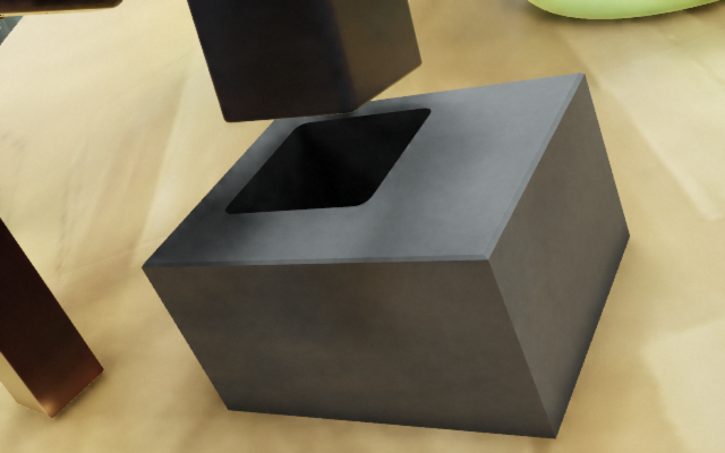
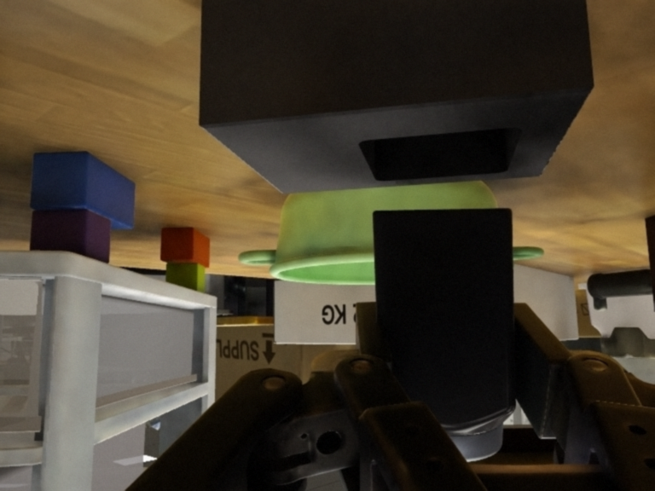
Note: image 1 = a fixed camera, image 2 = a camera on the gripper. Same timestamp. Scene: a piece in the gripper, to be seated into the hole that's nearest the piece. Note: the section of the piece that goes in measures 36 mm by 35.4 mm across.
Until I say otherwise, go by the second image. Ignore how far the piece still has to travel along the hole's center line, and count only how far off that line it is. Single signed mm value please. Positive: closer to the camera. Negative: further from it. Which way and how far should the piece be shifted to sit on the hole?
8.8

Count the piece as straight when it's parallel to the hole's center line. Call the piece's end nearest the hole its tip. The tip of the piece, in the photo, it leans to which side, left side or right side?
right

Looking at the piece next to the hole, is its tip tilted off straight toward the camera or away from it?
Its tip is tilted off toward the camera.

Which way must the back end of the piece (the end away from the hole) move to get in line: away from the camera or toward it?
Toward it
